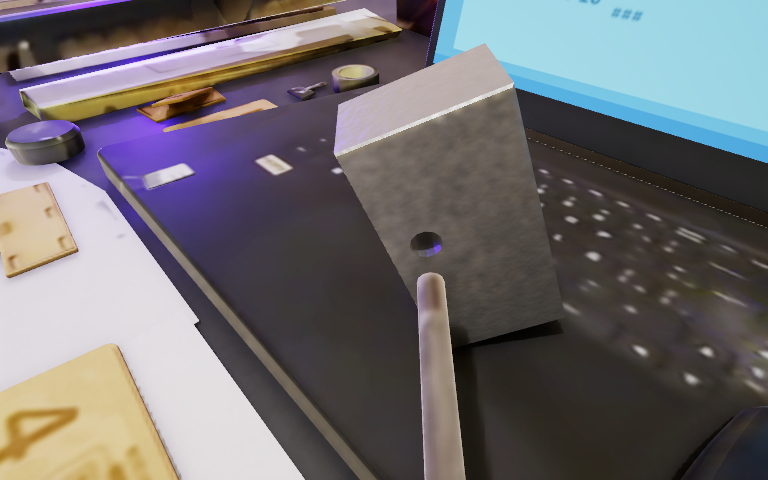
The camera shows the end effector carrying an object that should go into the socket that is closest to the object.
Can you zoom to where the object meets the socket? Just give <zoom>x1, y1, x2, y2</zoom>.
<zoom>340, 220, 550, 430</zoom>
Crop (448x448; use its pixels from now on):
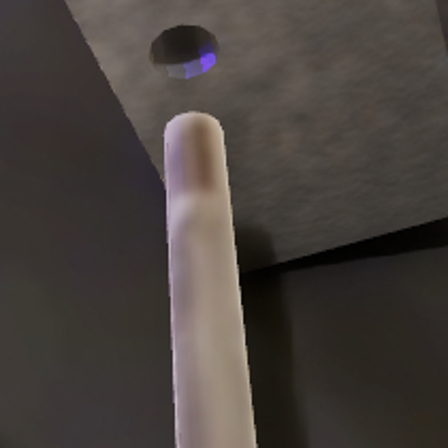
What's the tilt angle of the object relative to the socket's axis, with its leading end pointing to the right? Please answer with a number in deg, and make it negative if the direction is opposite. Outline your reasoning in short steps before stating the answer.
Leading end at (193, 132)
30 mm back along its center line: (207, 324)
If it were straight, that would be at (225, 323)
The difference has a component of 18.6 px to the left
At about 8.95 px/mm, that's 18.6 / 8.95 = 2.1 mm
Its back end leans asin(2.1 / 30) = 4° that way, so its leading end points to the right
Answer: +4
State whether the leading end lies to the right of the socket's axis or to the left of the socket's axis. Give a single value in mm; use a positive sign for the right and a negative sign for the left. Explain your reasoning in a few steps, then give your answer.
Leading end at (193, 132), socket at (184, 52)
Gap along the axis ≈ 16.8 mm
Pushed straight in, it lands at (179, 52)
Its miss has a component of 4.6 px to the left
Scale that way ≈ 6.68 px/mm
Offset = 4.6 / 6.68 = 0.7 mm
Answer: -0.7
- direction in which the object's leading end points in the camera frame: [0.03, -0.64, 0.76]
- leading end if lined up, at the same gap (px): (198, 132)
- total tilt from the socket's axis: 4°
